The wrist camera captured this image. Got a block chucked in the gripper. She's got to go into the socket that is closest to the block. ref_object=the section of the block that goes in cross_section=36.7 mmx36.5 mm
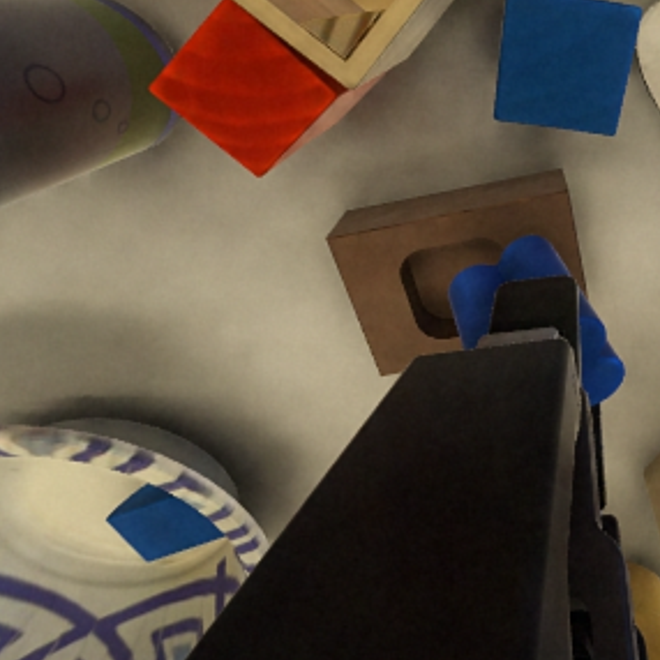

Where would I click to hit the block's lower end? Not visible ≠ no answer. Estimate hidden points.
[513, 292]

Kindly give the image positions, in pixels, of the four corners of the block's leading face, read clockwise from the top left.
[436, 283], [540, 224], [578, 299], [487, 354]

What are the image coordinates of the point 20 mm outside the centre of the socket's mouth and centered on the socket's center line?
[456, 325]

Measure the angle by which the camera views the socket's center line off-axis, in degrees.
32 deg

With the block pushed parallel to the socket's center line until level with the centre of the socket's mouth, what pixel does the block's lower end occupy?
[512, 274]

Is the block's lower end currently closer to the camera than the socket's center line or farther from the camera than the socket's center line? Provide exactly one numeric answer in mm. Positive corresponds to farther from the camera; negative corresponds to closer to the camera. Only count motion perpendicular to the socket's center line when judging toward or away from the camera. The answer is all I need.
-7.5

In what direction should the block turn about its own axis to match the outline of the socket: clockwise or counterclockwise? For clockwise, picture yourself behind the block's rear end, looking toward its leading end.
Clockwise

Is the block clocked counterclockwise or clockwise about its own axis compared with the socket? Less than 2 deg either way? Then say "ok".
Counterclockwise

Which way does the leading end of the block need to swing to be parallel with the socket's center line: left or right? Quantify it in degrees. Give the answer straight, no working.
Right, 17 deg

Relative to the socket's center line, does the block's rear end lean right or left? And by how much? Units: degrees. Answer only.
Right, 17 deg

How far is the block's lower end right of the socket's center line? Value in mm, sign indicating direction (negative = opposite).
+17.3

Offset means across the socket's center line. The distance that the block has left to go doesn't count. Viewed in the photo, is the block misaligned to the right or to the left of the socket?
Right

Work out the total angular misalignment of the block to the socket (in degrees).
17 deg
